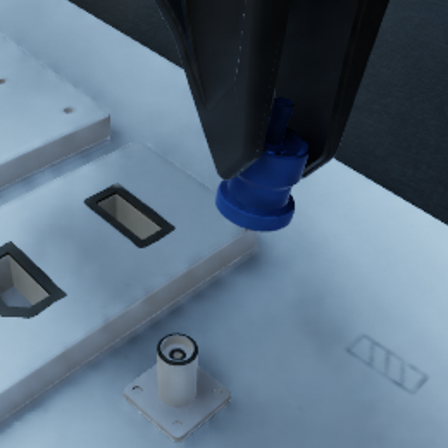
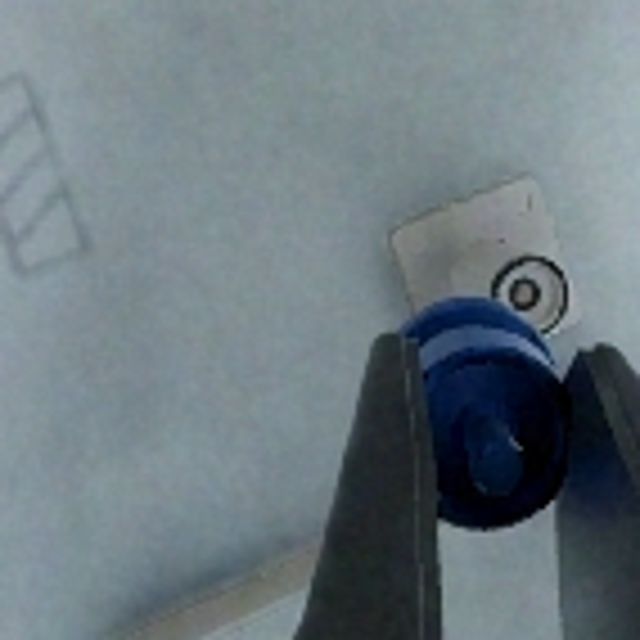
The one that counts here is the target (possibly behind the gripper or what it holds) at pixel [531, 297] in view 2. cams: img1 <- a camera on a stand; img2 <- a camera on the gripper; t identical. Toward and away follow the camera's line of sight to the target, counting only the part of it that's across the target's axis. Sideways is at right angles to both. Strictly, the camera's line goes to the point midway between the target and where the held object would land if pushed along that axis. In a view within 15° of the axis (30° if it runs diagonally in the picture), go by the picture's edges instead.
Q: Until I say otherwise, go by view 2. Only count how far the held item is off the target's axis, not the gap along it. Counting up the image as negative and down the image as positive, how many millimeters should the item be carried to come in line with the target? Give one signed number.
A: -9.6 mm
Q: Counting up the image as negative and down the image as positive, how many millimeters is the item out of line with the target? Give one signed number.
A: +9.6 mm
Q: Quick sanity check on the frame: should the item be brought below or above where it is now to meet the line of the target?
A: Above
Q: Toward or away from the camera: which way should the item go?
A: Away from the camera
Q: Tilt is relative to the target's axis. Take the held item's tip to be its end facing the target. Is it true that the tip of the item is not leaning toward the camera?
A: Yes
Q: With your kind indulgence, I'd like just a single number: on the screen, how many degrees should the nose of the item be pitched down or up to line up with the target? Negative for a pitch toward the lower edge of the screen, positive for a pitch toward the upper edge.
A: -8°
